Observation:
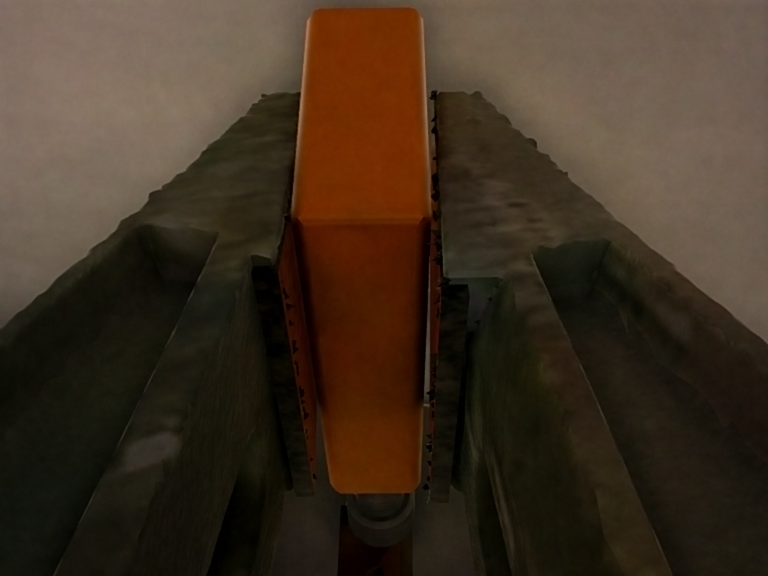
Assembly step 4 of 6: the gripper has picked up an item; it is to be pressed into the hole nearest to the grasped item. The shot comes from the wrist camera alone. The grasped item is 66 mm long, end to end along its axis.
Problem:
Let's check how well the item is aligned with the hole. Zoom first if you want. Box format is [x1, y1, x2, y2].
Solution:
[250, 256, 570, 576]
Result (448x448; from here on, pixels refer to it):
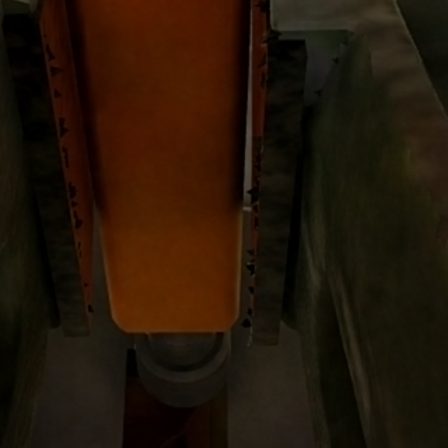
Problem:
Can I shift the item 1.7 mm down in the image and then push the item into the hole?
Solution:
No. Tilt the item's back end 15° right, pivoting on its leading end. Then make that move, and slide it straight in.
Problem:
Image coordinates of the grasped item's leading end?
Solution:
(183, 365)
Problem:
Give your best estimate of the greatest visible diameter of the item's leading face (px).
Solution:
92 px
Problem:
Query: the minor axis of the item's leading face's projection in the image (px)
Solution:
88 px
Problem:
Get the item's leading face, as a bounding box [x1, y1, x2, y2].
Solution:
[137, 322, 229, 410]
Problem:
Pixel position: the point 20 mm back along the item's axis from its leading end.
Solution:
(179, 258)
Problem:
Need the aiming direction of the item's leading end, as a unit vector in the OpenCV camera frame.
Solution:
[0.01, 0.60, 0.80]
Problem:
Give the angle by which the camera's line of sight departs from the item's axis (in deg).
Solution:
22°
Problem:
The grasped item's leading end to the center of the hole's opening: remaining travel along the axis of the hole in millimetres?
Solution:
4.5 mm
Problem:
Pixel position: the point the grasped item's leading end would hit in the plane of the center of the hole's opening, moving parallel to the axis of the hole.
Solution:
(171, 385)
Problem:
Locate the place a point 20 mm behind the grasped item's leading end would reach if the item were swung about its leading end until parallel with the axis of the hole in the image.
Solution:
(250, 255)
